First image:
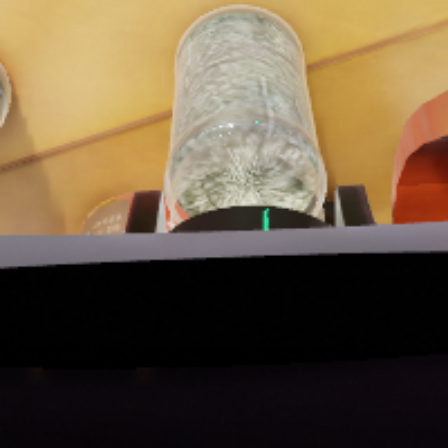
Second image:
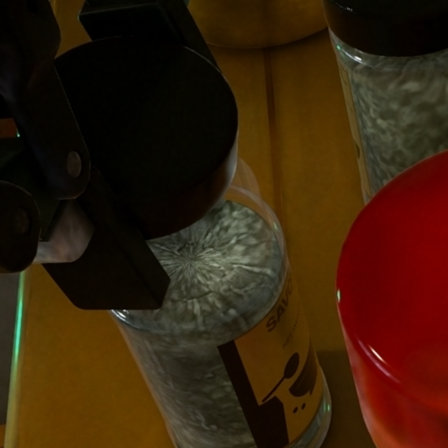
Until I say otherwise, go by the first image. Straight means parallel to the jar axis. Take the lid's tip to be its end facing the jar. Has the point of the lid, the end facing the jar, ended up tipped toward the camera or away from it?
Toward the camera

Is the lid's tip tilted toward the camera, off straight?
Yes.

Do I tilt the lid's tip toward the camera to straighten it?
No.

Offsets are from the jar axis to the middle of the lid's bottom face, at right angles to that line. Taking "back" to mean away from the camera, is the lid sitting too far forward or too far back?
too far forward
